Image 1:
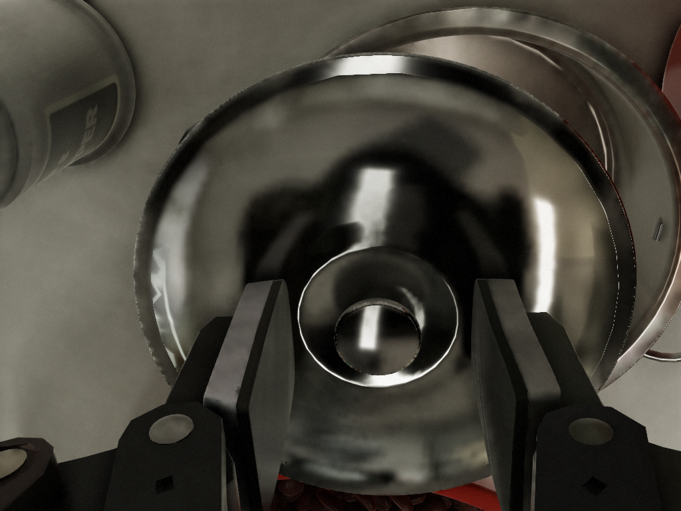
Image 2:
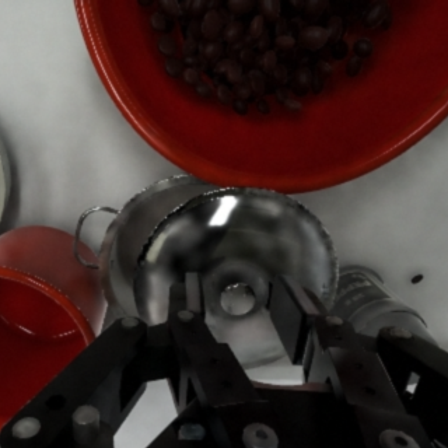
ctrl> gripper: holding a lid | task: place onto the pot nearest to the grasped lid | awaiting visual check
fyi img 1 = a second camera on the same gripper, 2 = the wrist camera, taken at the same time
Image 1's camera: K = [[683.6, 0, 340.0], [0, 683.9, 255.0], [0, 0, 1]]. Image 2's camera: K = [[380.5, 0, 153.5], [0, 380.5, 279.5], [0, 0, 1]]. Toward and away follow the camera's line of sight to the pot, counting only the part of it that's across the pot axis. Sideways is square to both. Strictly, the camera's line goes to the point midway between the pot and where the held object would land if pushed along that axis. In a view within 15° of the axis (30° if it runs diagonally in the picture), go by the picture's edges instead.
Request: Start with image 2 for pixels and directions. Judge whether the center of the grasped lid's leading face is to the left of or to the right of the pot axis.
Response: right
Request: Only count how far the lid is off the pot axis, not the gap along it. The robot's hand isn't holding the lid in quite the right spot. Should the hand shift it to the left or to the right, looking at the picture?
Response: It should shift it to the left.
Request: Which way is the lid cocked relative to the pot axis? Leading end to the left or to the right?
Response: right
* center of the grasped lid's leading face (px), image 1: (378, 306)
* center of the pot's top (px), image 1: (458, 250)
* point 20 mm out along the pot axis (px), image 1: (465, 296)
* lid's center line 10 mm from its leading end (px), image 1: (377, 334)
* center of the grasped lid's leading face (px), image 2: (233, 288)
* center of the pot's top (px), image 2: (194, 271)
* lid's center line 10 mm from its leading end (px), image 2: (237, 298)
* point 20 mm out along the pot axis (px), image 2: (198, 288)
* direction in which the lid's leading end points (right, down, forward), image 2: [0.03, -0.41, 0.91]
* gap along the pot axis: 21.8 mm
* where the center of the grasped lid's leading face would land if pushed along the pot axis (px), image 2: (226, 270)
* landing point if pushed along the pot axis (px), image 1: (382, 256)
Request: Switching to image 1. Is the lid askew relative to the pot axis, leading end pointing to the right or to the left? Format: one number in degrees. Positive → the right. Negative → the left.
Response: -1
